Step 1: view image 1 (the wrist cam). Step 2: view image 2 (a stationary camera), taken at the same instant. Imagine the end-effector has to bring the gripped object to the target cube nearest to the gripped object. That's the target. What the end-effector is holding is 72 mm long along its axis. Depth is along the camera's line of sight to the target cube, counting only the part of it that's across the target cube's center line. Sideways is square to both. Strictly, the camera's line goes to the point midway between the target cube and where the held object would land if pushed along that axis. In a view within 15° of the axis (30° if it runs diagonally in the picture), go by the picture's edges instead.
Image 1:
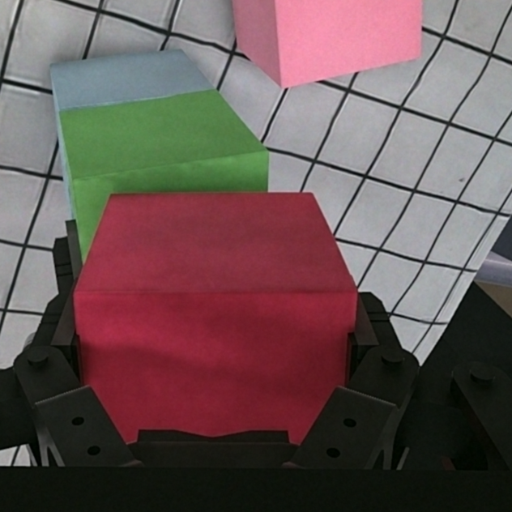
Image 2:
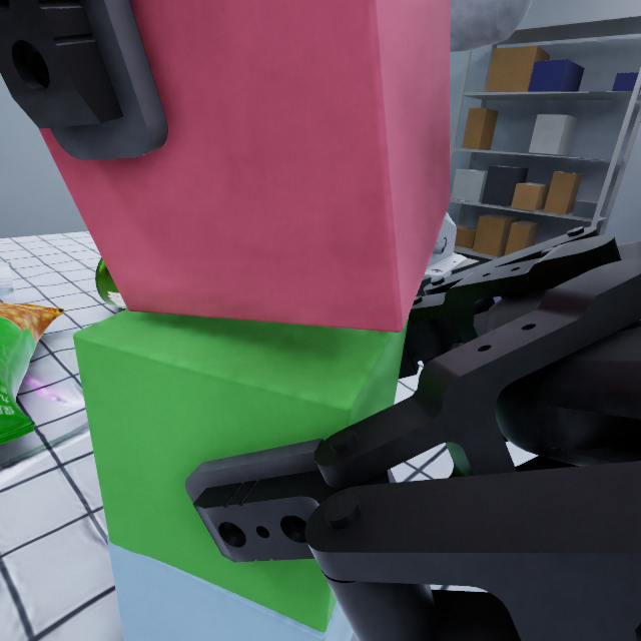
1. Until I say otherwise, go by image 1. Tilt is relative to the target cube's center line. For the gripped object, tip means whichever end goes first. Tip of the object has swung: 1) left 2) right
2
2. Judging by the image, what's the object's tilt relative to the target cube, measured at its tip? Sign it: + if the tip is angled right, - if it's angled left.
11°
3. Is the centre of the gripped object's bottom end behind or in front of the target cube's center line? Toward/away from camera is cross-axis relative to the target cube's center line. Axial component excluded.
Behind
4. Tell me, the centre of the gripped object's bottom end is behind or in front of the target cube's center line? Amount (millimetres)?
Behind, 9 mm
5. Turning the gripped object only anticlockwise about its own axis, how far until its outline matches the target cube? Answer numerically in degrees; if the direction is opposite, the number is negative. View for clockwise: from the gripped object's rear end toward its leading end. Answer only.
2
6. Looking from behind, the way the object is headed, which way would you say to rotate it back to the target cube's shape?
Counterclockwise.
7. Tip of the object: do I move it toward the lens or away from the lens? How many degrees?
Toward the lens, 14°
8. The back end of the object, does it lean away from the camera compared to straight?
No
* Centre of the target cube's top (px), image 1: [178, 247]
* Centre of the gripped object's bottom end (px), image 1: [211, 282]
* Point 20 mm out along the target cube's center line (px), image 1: [191, 277]
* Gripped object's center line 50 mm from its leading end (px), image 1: [212, 362]
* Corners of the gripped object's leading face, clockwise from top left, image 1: [109, 192], [313, 190], [305, 366], [121, 365]
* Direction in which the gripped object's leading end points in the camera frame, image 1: [0.05, -0.34, 0.94]
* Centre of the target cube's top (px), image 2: [270, 310]
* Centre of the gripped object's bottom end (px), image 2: [306, 252]
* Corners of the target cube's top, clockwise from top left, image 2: [67, 331], [231, 263], [412, 296], [350, 408]
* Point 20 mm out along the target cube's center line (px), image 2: [272, 241]
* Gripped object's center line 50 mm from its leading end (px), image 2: [261, 44]
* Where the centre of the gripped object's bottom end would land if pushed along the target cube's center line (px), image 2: [303, 306]
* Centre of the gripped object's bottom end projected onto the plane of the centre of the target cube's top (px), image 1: [200, 257]
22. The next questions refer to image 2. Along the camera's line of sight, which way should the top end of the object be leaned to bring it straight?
Away from the camera
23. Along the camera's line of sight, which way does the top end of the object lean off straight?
Toward the camera
